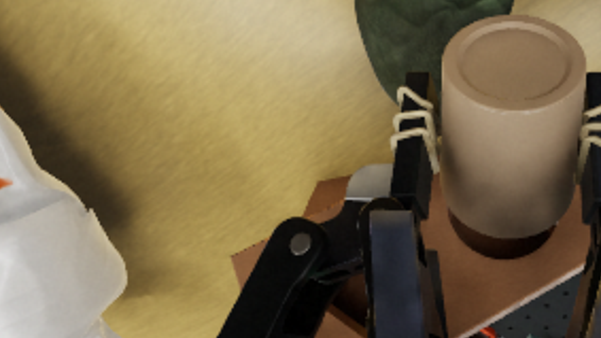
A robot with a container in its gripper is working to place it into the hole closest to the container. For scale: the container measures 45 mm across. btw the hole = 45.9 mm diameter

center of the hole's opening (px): (503, 201)
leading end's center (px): (507, 177)
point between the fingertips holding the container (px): (509, 84)
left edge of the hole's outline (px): (447, 193)
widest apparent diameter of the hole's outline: 114 px
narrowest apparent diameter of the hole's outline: 109 px
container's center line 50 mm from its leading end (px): (513, 68)
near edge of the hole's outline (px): (495, 259)
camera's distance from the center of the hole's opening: 19.7 cm
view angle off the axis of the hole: 16°
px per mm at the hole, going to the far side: 2.4

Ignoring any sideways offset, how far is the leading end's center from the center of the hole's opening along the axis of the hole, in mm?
Hard to tell at this size: about 31 to 52 mm. A closer look would help.
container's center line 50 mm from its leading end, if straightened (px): (516, 109)
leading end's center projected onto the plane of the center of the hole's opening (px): (503, 206)

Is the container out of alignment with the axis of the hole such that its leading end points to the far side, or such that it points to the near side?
near side

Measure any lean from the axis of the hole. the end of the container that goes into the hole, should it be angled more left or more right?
left

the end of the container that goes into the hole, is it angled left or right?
right

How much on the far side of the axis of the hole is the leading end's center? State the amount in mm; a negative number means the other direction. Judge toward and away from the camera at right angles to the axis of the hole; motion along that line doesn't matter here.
-2

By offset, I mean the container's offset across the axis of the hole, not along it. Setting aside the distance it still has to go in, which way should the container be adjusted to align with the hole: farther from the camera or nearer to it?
Farther
